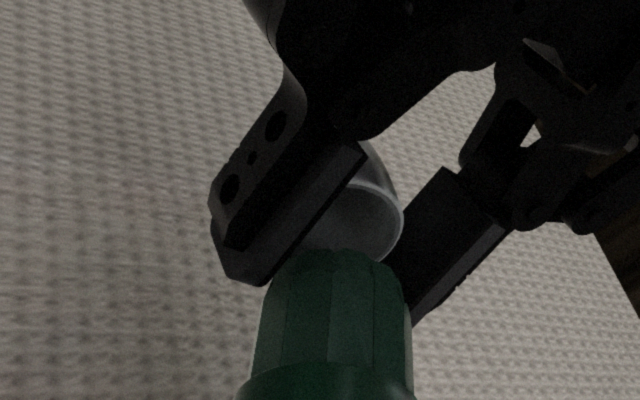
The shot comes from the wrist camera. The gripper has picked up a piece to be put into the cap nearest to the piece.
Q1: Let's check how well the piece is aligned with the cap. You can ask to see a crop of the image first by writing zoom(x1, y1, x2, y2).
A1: zoom(120, 50, 470, 400)
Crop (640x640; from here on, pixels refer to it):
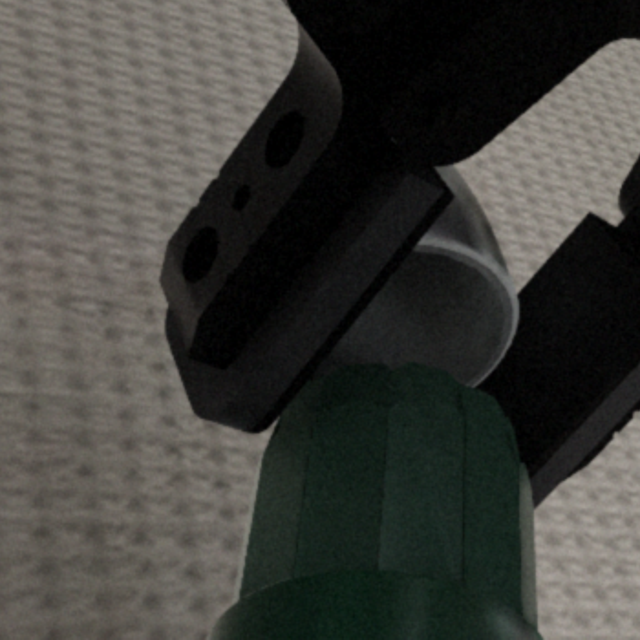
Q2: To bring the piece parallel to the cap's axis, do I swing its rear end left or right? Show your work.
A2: Leading end at (395, 442)
20 mm back along its center line: (385, 580)
If it were straight, that would be at (432, 587)
The difference has a component of 43.6 px left
At about 8.94 px/mm, that's 43.6 / 8.94 = 4.9 mm
Its rear end leans asin(4.9 / 20) = 14° that way, so its leading end points right
=> Right
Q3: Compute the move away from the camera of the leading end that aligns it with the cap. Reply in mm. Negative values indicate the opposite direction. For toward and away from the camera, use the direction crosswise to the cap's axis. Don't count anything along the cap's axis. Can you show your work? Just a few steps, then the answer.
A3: Leading end at (395, 442), cap at (373, 344)
Gap along the axis ≈ 13.1 mm
Pushed straight in, it lands at (373, 360)
Its miss has a component of 15.8 px farther from the camera
Scale that way ≈ 4.76 px/mm
Offset = 15.8 / 4.76 = 3.3 mm
=> -3.3
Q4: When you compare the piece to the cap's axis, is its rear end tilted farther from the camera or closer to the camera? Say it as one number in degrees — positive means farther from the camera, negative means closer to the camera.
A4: -9
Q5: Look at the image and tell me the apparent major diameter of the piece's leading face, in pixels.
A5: 244
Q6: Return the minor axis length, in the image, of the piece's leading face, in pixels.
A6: 158
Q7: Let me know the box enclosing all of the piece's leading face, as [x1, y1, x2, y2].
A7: [273, 356, 518, 518]
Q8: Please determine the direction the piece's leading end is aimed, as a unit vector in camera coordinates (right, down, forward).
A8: [0.07, -0.67, 0.74]
